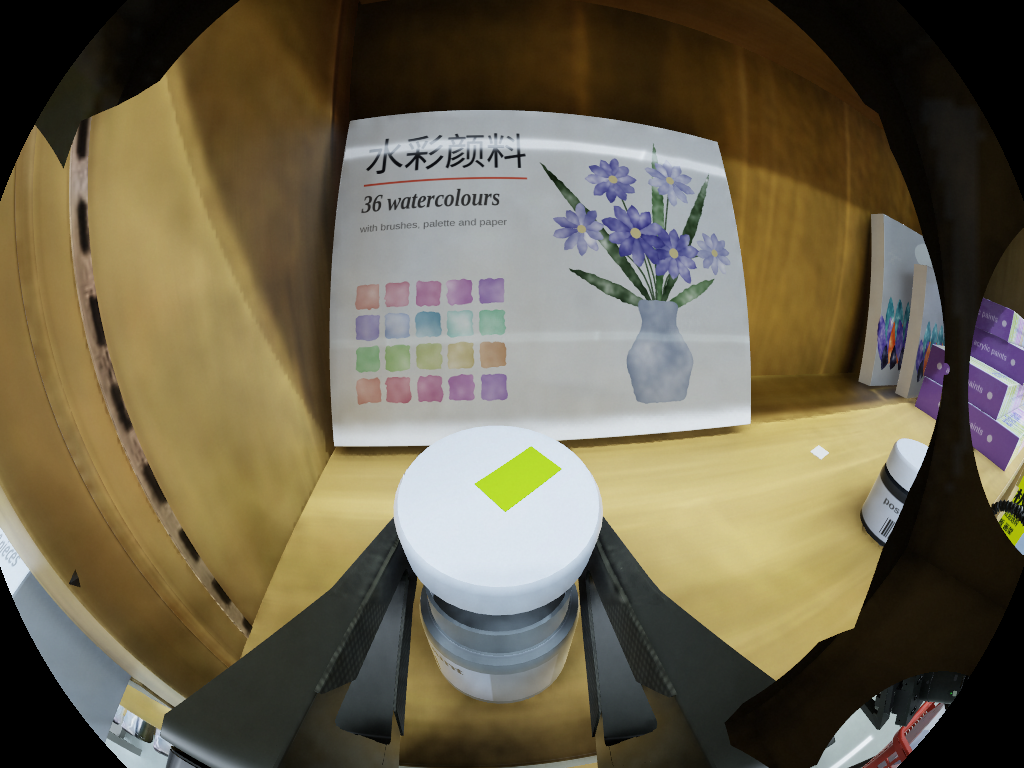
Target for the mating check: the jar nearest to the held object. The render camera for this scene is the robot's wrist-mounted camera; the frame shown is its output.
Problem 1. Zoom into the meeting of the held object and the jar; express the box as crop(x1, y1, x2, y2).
crop(380, 400, 660, 680)
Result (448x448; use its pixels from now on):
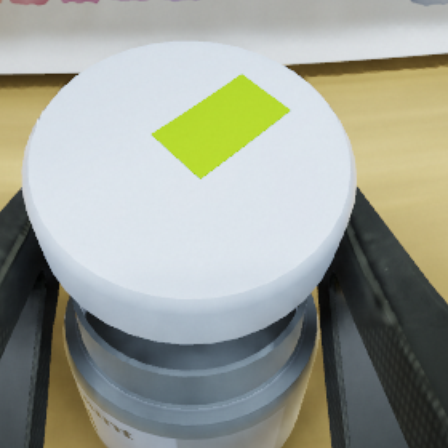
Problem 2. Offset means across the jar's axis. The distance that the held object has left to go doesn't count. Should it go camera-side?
Yes.
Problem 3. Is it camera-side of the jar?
No.
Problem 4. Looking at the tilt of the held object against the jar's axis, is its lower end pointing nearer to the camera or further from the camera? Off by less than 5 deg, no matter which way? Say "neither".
further
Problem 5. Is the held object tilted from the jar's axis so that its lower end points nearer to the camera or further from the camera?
further
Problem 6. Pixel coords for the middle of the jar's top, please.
(189, 273)
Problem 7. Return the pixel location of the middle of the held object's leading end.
(188, 203)
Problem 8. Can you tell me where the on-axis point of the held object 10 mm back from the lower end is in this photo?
(189, 166)
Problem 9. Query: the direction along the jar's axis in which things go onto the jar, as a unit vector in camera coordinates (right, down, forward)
[-0.01, 0.91, 0.40]
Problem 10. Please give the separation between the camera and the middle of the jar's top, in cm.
10.6 cm
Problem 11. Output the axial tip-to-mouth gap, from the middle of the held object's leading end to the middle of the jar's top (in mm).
17.0 mm
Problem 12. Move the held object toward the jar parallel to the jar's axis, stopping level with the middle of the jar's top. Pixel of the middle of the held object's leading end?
(190, 270)
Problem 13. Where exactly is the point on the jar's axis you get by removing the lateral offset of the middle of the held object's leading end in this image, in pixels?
(187, 207)
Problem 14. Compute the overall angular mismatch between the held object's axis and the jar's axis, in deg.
12 deg
